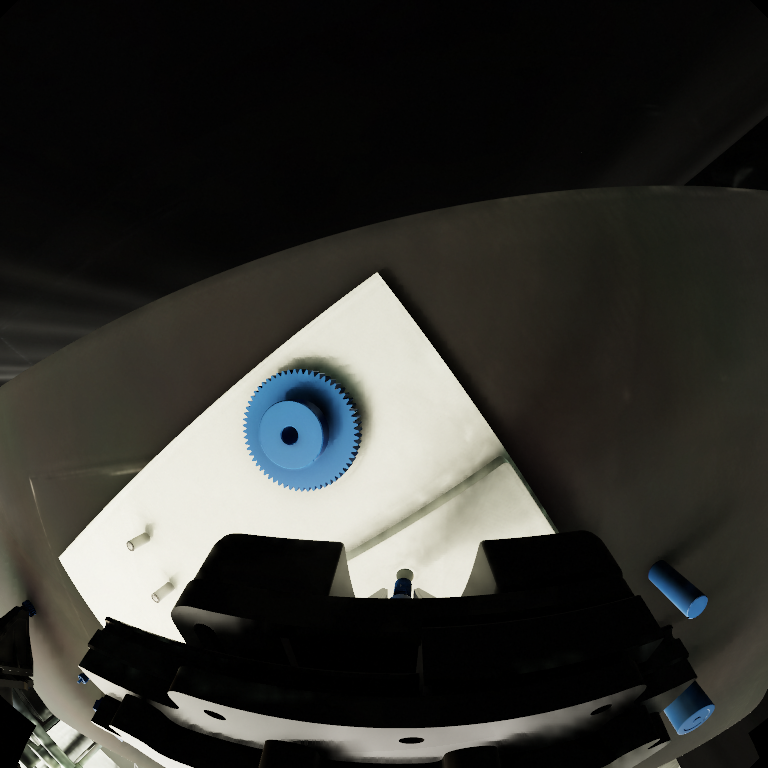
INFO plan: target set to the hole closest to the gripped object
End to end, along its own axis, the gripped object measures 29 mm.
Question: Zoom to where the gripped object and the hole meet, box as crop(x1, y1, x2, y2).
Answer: crop(350, 530, 450, 630)
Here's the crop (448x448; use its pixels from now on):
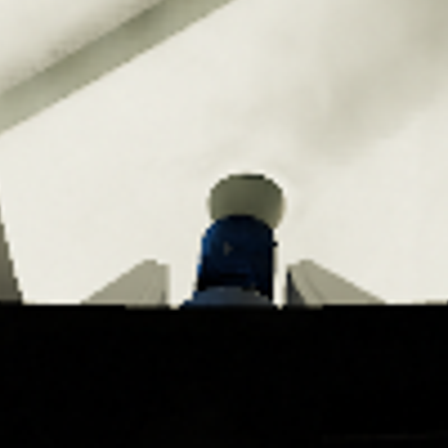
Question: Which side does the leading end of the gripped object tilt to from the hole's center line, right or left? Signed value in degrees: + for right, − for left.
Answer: -1
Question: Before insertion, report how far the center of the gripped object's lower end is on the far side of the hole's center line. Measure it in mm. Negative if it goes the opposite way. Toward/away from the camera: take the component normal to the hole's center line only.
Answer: -2.3
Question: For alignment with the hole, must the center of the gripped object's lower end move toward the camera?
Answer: no
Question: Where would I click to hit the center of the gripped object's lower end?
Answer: (239, 244)
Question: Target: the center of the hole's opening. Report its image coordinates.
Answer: (246, 205)
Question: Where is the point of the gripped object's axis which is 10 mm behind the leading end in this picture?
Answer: (234, 288)
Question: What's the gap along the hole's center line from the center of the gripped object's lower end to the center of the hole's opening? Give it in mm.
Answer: 12.1 mm
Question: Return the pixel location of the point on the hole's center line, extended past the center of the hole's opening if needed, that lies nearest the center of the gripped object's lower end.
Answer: (239, 261)
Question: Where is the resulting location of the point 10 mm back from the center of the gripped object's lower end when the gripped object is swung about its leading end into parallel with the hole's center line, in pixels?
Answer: (232, 294)
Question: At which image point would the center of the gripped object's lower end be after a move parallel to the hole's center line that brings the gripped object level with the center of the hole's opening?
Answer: (246, 189)
